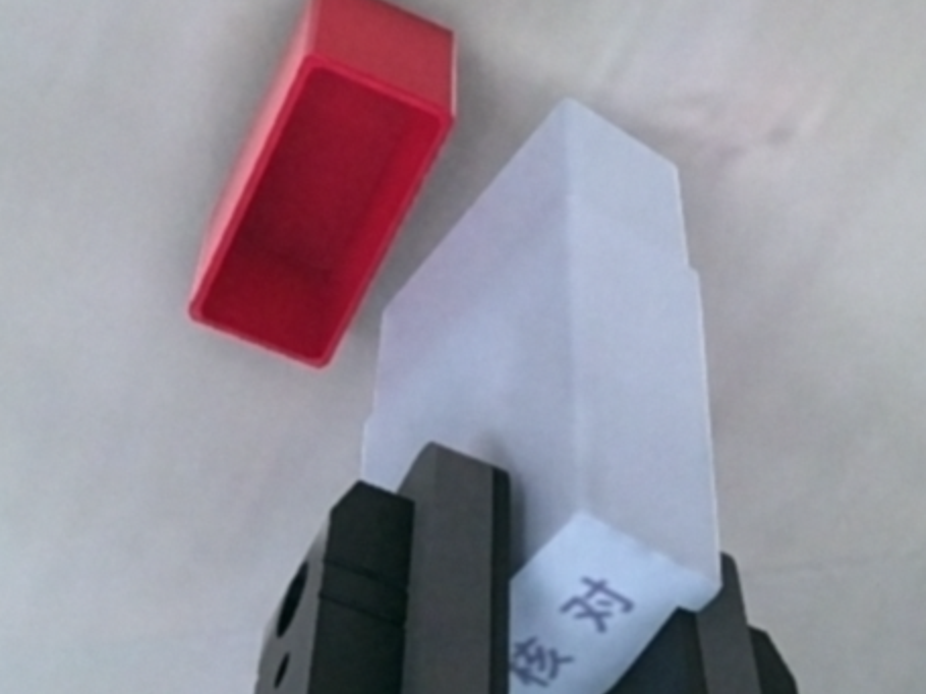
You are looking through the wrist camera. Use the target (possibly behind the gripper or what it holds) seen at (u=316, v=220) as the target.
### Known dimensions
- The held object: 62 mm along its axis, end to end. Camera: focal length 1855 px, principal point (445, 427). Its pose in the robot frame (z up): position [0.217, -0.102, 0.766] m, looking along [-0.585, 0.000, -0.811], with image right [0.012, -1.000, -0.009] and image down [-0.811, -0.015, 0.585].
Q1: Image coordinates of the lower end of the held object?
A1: (524, 243)
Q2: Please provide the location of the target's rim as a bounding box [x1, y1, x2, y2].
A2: [195, 60, 447, 363]
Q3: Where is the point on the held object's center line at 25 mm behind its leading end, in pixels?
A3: (525, 388)
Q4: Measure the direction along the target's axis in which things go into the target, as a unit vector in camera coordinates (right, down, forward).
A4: [0.01, -0.58, 0.81]
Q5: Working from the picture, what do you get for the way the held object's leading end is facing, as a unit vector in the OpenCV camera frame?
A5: [0.03, -0.64, 0.77]
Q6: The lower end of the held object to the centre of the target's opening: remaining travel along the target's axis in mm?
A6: 7 mm
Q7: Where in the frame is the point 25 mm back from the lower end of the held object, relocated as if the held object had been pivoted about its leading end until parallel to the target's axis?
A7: (531, 373)
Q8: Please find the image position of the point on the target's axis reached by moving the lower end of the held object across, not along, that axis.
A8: (312, 251)
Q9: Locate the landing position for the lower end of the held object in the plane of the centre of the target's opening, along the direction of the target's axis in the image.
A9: (523, 213)
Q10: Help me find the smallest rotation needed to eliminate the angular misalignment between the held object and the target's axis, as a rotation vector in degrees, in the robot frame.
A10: [1, 4, 0]
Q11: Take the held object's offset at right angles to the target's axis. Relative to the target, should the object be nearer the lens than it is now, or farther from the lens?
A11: Farther
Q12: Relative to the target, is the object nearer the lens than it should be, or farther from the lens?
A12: Nearer
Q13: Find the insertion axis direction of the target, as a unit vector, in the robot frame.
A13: [0.00, 0.00, -1.00]
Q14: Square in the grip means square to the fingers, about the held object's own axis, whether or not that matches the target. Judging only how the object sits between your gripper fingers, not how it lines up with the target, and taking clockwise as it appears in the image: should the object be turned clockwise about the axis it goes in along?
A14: No
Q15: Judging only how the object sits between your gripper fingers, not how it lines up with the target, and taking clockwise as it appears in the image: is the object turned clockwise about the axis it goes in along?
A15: Yes
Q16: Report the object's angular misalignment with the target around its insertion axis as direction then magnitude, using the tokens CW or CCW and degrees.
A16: CW 10
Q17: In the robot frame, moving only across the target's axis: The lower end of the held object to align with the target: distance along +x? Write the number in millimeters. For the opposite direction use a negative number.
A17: -1
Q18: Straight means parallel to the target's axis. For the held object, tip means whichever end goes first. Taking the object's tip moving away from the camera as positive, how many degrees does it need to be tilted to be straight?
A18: 4°
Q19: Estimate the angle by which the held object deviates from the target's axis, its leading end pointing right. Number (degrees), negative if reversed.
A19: 1
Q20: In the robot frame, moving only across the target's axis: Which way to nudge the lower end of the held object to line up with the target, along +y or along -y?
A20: +y
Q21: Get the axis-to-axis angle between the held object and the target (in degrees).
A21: 4
